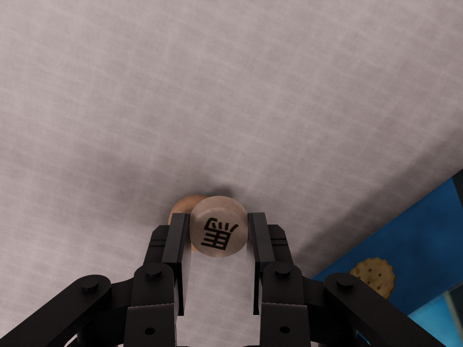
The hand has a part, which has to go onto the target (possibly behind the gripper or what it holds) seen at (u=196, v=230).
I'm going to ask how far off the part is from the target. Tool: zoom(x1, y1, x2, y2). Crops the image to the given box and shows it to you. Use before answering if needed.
zoom(140, 110, 340, 310)
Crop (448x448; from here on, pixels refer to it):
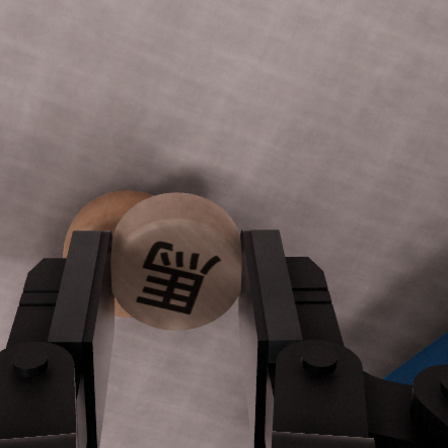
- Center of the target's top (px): (126, 269)
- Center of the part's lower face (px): (176, 246)
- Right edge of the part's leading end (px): (241, 248)
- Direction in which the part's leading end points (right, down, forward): [-0.03, -0.46, 0.89]
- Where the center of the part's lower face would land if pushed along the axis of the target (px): (176, 237)

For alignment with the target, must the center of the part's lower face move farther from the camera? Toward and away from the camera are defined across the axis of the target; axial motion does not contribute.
Yes

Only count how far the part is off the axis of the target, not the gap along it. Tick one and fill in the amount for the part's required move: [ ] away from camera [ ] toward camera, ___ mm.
Away from camera, 7.8 mm

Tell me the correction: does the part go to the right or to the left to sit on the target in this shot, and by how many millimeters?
To the left, 9.4 millimeters
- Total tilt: 1°
